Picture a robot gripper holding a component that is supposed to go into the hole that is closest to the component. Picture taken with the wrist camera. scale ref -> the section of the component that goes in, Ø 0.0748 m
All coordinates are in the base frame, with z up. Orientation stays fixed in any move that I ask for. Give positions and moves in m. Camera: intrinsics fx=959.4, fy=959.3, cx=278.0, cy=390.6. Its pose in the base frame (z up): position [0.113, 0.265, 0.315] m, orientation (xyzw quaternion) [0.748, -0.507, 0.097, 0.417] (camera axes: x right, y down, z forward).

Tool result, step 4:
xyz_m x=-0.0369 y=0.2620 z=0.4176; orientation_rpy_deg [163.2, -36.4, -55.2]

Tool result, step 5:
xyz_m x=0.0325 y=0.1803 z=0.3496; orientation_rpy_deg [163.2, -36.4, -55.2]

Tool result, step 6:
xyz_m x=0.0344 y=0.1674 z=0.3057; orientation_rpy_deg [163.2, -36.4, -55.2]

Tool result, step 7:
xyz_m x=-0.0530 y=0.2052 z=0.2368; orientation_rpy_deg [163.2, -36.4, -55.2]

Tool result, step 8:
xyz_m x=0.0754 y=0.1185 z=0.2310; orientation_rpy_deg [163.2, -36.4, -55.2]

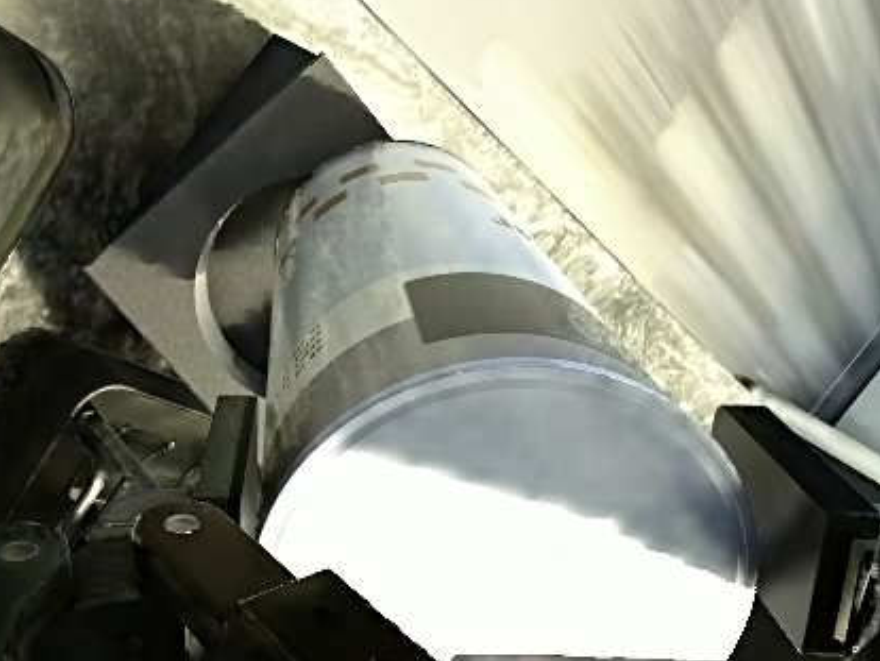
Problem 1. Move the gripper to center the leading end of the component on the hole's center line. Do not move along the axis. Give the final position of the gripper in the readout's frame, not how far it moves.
x=0.0493 y=0.1298 z=0.2198
